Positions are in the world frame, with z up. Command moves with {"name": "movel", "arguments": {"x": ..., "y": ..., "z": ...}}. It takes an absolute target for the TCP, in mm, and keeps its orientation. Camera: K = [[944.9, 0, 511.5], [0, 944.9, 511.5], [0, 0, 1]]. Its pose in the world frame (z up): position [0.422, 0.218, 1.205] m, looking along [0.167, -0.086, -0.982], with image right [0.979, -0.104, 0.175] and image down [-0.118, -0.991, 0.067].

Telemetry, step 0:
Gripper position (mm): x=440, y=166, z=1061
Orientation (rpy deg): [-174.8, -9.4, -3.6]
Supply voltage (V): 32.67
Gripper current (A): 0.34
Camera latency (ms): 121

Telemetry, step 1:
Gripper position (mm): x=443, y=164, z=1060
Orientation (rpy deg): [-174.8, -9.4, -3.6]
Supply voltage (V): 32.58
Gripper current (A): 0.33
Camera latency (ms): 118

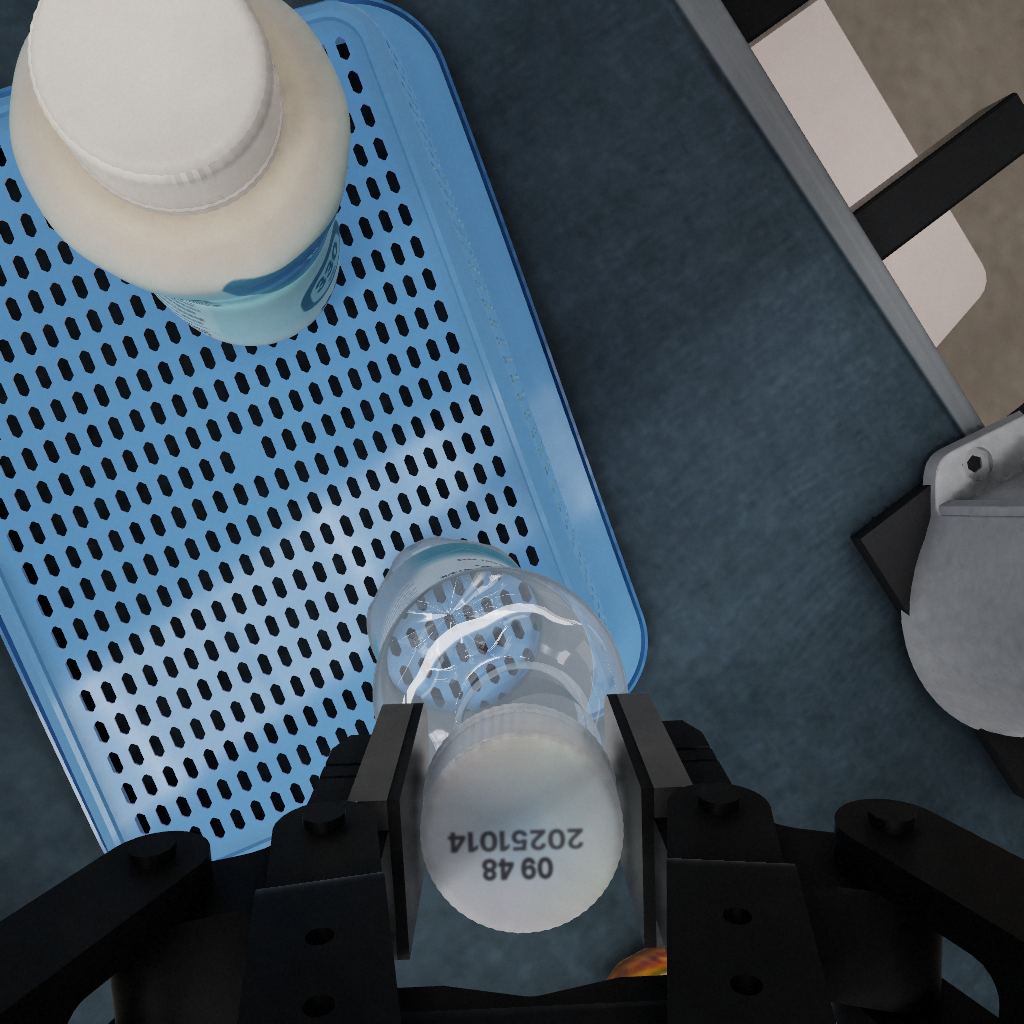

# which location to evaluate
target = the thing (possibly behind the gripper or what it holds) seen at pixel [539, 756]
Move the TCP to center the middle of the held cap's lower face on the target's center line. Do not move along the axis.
{"name": "movel", "arguments": {"x": 452, "y": 158, "z": 1060}}
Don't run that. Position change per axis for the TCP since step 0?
x=3, y=-2, z=-1
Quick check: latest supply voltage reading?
32.58 V
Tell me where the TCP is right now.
x=443, y=164, z=1060
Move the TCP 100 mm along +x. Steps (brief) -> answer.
Now at x=443, y=164, z=1060
Move by x=100, y=0, z=0
x: 443 + 100 = 543
y: 164 + 0 = 164
z: 1060 + 0 = 1060
Answer: {"name": "movel", "arguments": {"x": 543, "y": 164, "z": 1060}}
